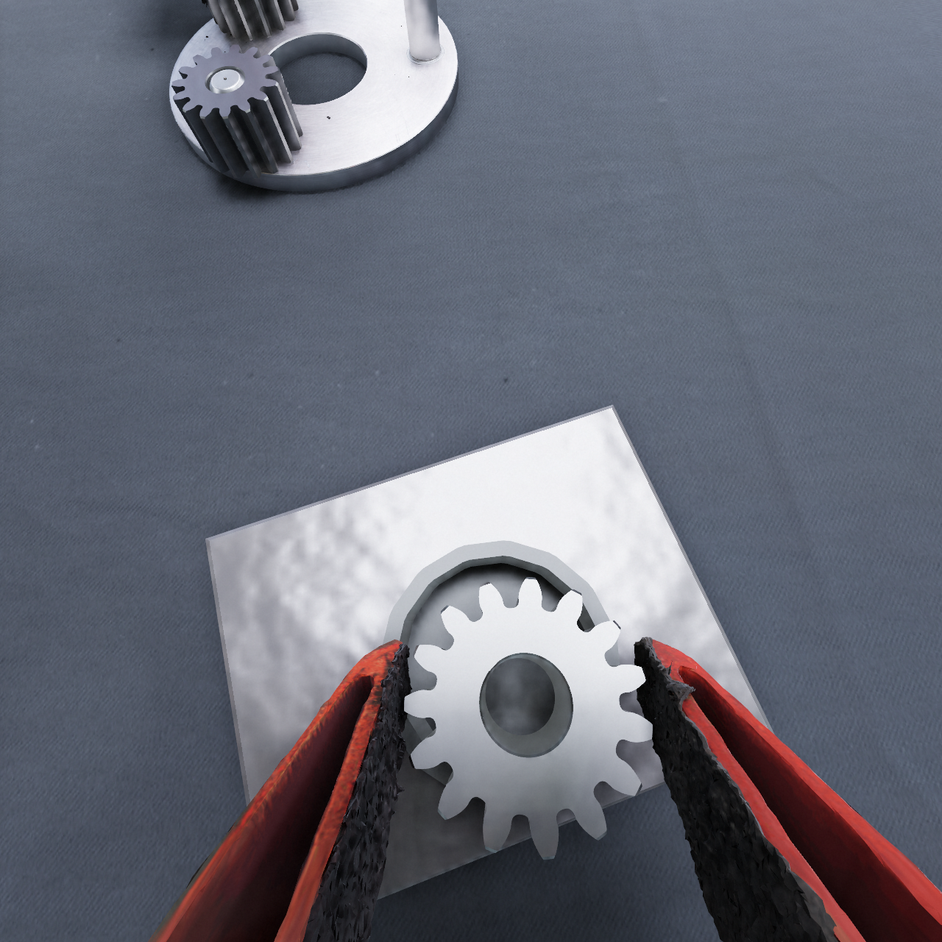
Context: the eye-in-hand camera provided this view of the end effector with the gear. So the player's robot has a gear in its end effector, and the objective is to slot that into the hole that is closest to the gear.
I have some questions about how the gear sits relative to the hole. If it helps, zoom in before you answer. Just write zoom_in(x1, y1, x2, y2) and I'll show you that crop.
zoom_in(310, 420, 820, 930)
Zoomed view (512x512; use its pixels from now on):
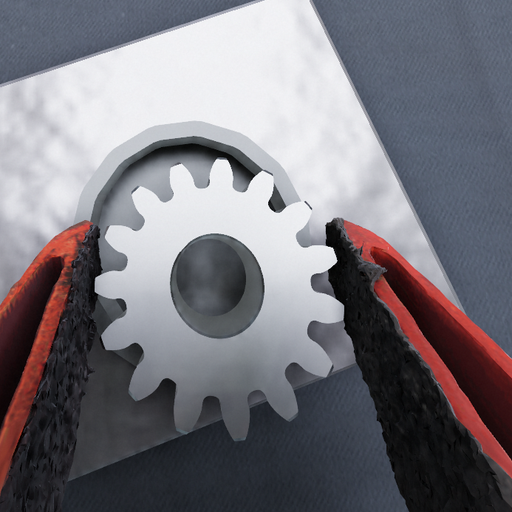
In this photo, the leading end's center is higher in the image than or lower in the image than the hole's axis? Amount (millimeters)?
Lower, 7 mm
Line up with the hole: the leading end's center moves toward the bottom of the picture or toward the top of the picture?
Up
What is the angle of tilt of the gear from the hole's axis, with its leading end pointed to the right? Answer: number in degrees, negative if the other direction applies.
+1.9
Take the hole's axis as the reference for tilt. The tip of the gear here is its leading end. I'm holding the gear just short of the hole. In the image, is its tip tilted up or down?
Down
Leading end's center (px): (210,276)
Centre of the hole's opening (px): (190,241)
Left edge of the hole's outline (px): (85,241)
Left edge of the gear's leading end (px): (114,275)
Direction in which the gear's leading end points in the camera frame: [0.06, 0.40, 0.91]
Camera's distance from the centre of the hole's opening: 11.4 cm
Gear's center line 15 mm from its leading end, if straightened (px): (216,288)
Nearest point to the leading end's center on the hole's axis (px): (190,242)
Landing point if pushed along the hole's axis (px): (209,274)
